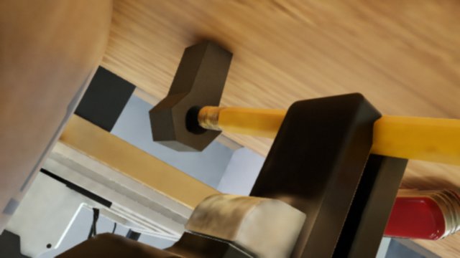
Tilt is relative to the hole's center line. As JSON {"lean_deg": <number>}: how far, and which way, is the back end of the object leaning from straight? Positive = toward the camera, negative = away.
{"lean_deg": 4}
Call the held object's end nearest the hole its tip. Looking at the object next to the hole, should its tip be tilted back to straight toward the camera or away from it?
Its tip should be tilted back toward the camera.
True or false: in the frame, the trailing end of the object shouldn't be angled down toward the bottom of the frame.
True
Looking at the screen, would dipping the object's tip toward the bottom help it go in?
Yes
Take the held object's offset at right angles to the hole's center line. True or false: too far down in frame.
False
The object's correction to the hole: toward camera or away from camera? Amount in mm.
Away from camera, 4.9 mm.
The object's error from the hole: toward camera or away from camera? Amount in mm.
Toward camera, 4.9 mm.
